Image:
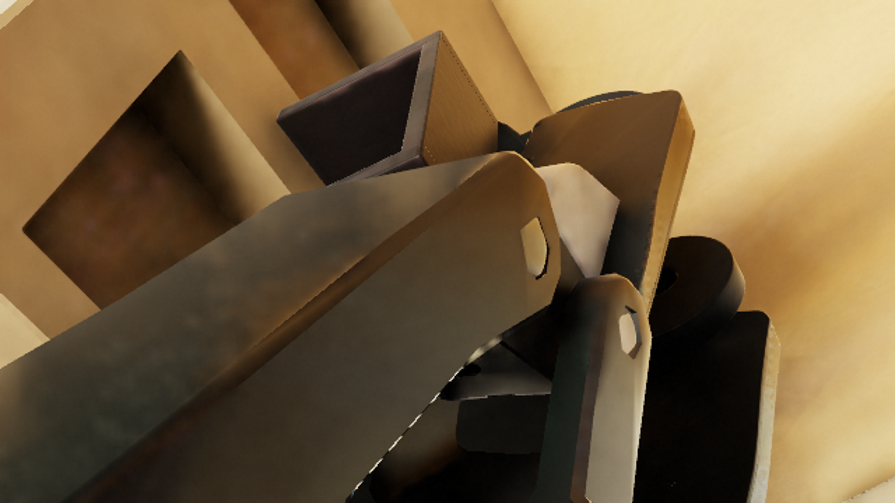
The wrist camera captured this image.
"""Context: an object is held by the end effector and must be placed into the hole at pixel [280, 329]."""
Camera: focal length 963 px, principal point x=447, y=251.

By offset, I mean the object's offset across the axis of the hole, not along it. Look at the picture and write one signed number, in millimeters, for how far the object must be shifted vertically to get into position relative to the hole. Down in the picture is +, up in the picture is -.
-5 mm

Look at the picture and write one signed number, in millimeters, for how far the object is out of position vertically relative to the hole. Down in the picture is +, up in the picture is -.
+5 mm

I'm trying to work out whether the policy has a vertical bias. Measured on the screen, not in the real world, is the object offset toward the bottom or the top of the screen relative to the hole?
Bottom

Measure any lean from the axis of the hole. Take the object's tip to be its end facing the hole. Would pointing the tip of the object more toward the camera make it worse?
Yes

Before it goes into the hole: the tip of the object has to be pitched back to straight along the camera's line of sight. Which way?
Away from the lens

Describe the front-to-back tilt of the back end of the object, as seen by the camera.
Leaning away from the camera

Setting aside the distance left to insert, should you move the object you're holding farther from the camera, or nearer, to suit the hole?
Nearer

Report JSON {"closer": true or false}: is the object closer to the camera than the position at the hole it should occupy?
{"closer": false}

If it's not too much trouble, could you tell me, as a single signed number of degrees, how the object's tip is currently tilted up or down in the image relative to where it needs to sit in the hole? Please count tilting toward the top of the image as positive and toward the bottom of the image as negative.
-10.4°

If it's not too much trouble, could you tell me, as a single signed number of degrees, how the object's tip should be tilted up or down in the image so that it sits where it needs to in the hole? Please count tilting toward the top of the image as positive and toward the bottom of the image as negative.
+10.4°

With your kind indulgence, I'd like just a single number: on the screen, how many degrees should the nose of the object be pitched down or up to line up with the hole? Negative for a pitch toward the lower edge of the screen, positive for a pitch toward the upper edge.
+10.4°
